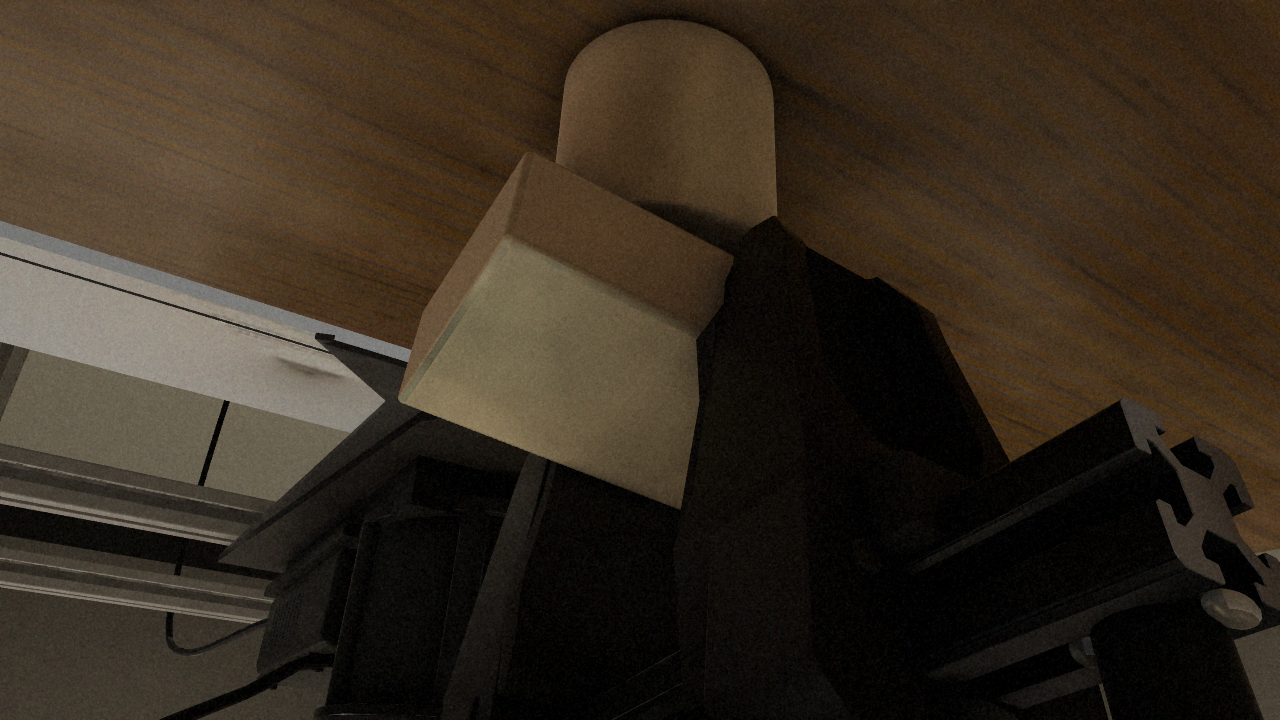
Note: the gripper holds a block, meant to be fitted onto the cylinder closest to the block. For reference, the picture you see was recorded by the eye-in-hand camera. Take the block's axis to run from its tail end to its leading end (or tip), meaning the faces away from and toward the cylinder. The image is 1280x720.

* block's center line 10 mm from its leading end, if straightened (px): (690, 414)
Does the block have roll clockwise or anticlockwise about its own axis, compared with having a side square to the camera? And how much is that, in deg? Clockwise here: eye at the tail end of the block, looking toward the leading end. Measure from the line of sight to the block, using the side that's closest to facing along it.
32° clockwise
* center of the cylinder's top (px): (661, 275)
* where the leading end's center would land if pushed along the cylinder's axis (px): (693, 292)
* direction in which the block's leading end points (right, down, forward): [0.07, -0.76, 0.65]
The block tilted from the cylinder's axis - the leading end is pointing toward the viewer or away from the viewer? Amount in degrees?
13° away
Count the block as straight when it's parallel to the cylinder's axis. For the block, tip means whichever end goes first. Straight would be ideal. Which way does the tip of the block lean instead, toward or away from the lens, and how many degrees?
Away from the lens, 13°
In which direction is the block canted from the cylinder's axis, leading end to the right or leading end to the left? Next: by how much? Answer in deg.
1° right
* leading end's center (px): (692, 342)
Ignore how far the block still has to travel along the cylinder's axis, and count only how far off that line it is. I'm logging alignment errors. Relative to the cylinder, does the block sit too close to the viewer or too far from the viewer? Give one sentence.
It sits too far from the viewer.
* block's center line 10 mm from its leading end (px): (689, 404)
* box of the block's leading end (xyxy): [422, 145, 958, 476]
